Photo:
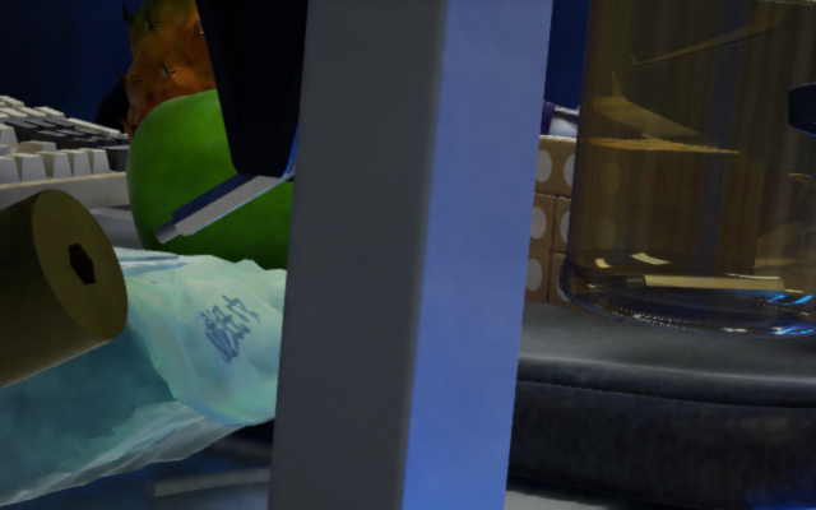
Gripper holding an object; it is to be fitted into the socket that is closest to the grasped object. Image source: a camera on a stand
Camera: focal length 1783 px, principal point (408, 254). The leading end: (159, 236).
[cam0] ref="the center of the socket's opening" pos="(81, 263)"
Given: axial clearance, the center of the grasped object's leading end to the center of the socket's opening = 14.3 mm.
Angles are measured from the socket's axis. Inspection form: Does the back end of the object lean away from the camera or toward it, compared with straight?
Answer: The back end leans 4° toward the camera.

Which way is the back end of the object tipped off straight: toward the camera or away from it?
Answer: The back end is tipped toward the camera.

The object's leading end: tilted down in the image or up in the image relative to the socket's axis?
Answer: down

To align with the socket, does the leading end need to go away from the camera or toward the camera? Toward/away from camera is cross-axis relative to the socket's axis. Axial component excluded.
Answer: toward
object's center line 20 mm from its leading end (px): (248, 184)
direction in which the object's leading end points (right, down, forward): [-0.82, 0.45, 0.36]
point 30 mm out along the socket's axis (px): (226, 198)
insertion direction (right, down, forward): [-0.88, 0.38, 0.29]
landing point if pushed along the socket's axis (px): (91, 267)
